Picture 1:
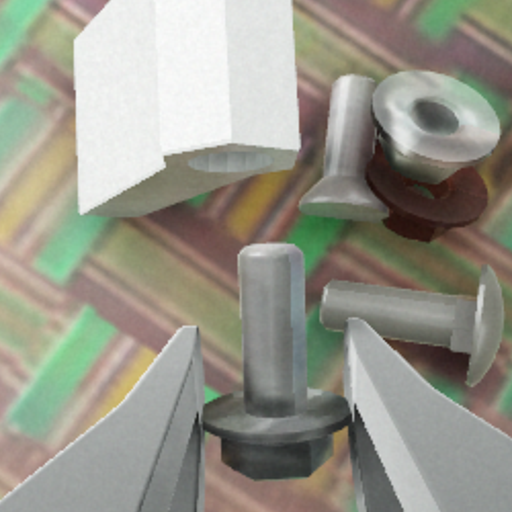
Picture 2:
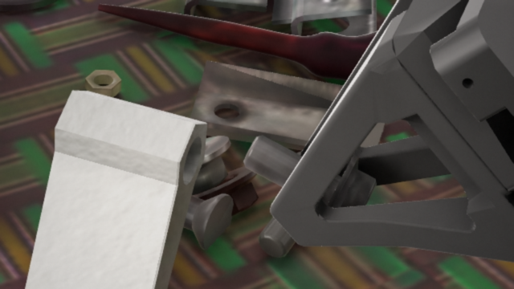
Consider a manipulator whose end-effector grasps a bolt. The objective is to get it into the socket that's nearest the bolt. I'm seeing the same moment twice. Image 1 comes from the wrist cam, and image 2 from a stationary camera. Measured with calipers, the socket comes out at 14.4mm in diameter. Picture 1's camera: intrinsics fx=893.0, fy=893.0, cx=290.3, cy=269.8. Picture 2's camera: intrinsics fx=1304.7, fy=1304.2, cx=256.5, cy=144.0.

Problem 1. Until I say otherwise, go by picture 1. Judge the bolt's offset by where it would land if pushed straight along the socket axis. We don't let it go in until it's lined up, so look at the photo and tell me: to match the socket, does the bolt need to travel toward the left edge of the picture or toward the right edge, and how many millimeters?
Toward the left edge, 5.7 mm
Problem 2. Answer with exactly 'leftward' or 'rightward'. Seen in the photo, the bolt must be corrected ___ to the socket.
leftward
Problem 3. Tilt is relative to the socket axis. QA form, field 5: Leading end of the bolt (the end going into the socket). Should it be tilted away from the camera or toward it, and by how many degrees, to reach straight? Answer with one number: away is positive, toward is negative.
15°
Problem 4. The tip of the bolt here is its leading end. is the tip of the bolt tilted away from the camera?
no
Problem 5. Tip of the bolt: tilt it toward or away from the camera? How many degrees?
Away, 15°
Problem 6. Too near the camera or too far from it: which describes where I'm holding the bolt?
Too near the camera.
